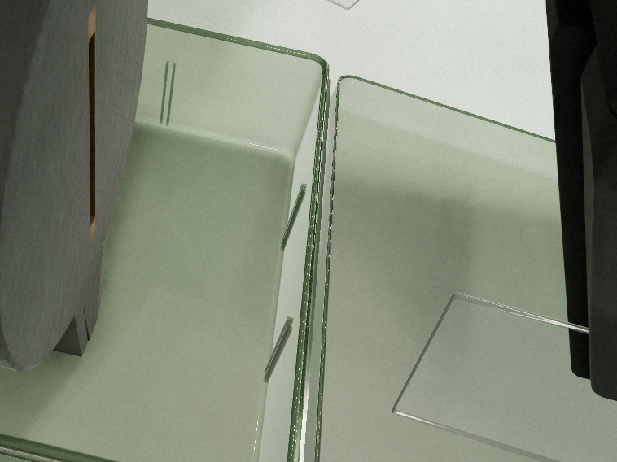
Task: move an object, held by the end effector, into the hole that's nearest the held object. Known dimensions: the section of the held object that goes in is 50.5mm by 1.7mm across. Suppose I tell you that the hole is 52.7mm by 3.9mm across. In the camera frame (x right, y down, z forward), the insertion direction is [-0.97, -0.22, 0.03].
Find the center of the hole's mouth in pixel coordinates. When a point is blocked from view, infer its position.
(92, 143)

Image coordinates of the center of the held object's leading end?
(417, 360)

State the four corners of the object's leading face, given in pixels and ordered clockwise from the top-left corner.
(453, 290), (452, 296), (390, 414), (391, 408)

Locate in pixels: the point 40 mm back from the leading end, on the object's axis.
(611, 417)

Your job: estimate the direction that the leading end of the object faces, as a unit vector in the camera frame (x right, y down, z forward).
[-0.94, -0.25, 0.22]

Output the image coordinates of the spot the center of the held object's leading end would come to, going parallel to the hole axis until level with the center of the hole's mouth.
(71, 279)

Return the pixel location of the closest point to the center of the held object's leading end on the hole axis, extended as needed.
(465, 227)

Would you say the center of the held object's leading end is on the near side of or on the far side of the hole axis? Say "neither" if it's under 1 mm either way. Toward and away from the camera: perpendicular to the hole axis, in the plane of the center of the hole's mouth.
Far side

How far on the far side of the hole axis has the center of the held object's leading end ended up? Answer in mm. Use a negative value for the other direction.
+11.3

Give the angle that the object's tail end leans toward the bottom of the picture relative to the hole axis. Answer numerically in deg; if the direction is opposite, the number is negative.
+2

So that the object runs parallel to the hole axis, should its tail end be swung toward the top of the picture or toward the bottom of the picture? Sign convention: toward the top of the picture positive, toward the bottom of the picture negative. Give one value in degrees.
+2

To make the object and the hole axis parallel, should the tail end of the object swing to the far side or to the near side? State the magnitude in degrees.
Far side, 10°

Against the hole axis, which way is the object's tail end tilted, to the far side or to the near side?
Near side
